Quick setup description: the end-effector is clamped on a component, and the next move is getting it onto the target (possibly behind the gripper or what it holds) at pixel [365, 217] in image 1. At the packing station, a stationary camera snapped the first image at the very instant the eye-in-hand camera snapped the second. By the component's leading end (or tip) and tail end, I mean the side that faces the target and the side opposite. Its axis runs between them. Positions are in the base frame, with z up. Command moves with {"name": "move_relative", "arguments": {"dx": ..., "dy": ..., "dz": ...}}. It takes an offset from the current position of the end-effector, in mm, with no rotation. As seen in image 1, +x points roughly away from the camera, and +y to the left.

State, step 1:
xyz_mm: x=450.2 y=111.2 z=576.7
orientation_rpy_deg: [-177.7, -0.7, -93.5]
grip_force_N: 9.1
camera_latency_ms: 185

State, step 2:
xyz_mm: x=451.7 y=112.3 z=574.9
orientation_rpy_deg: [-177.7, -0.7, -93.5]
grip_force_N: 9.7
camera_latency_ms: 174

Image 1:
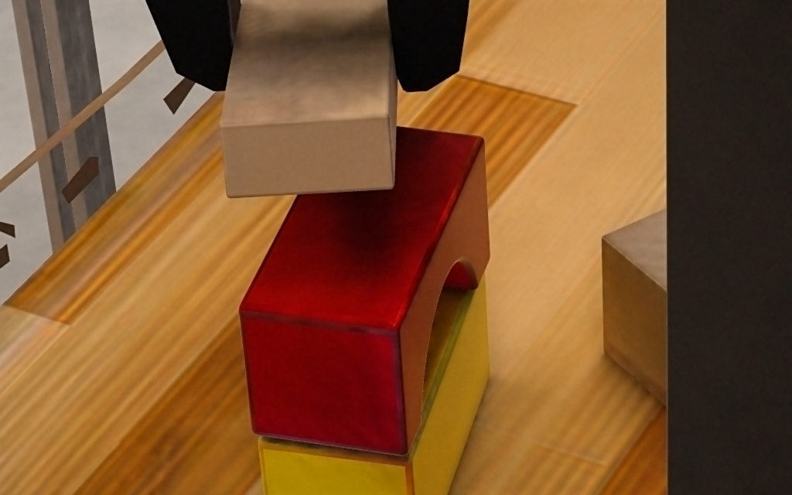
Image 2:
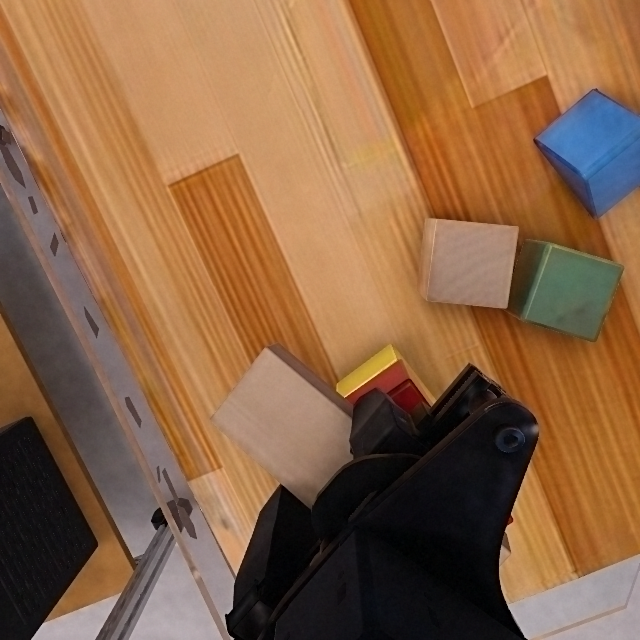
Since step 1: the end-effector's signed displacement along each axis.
x=1.5 y=1.1 z=-1.8
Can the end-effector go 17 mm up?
{"name": "move_relative", "arguments": {"dx": 0.0, "dy": 0.0, "dz": 17.0}}
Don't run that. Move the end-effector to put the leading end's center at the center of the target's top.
{"name": "move_relative", "arguments": {"dx": -22.5, "dy": -6.4, "dz": -11.7}}
